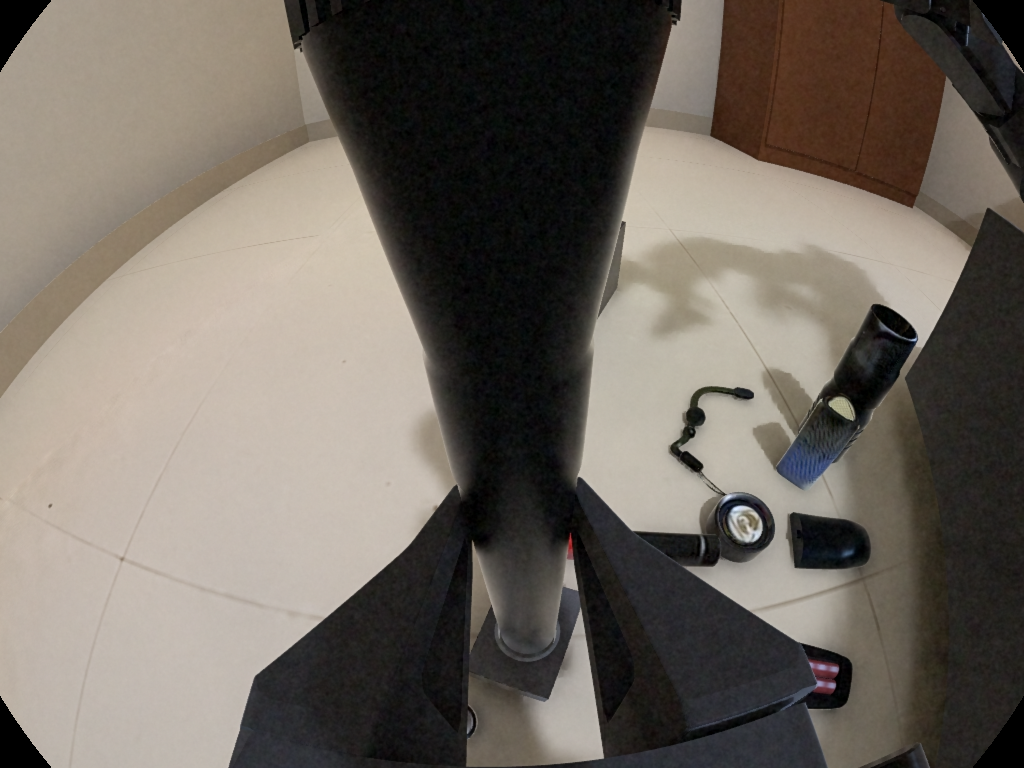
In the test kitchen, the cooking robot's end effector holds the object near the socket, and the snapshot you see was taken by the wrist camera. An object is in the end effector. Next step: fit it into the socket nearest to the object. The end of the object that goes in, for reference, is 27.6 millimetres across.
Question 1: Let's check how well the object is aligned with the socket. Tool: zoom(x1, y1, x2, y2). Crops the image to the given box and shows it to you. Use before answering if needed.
zoom(480, 540, 620, 680)
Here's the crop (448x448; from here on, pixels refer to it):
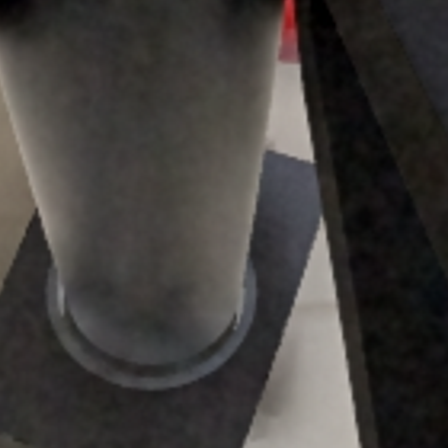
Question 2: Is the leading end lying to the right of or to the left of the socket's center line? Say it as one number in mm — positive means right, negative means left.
0.2
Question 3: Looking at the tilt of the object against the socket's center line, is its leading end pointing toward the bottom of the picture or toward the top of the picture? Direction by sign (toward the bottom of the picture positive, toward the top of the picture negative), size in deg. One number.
2.6
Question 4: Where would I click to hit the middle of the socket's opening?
[151, 290]
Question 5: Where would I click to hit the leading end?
[153, 283]
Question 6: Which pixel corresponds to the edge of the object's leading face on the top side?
[152, 204]
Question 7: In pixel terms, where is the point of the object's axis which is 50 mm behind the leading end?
[146, 184]
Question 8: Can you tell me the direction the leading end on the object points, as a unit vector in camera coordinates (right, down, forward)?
[0.05, 0.75, 0.66]
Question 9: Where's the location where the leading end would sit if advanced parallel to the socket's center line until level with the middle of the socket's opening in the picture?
[152, 289]
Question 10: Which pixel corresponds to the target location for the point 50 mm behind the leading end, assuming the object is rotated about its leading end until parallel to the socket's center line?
[161, 200]
